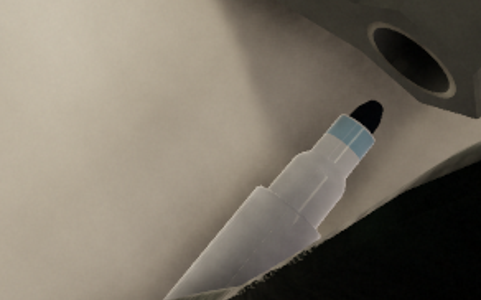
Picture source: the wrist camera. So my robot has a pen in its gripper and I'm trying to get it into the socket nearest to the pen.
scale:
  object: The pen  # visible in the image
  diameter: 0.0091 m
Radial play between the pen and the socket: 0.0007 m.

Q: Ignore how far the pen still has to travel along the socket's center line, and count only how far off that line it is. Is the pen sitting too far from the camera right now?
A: Yes

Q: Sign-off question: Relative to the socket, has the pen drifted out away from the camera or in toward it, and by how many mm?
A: Out away from the camera, 2.5 mm

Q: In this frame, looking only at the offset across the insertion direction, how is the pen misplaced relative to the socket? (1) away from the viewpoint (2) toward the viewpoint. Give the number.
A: 1
